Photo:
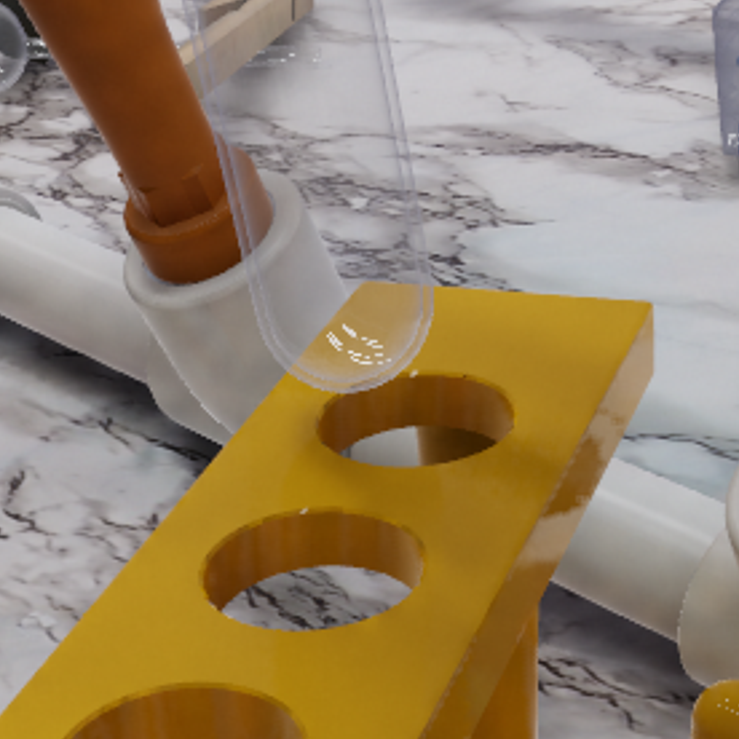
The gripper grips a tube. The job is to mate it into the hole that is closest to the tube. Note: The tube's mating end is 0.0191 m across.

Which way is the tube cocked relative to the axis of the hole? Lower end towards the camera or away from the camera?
Towards
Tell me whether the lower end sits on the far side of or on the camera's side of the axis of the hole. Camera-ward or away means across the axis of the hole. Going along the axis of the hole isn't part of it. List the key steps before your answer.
Lower end at [362, 387], hole at [416, 417]
Gap along the axis ≈ 3.4 mm
Pushed straight in, it lands at [365, 415]
Its miss has a component of 5.6 px away from the camera
Scale that way ≈ 4.16 px/mm
Offset = 5.6 / 4.16 = 1.3 mm
=> Far side
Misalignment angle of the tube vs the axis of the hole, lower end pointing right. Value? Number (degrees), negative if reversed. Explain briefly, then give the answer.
Lower end at [362, 387]
30 mm back along its center line: [303, 103]
If it were straight, that would be at [339, 110]
The difference has a component of 37.5 px left
At about 9.84 px/mm, that's 37.5 / 9.84 = 3.8 mm
Its top leans asin(3.8 / 30) = 7° that way, so its lower end points right
=> +7
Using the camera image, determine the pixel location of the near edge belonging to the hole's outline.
[420, 465]
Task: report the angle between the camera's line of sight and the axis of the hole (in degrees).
63°
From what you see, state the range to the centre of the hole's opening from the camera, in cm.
19.8 cm
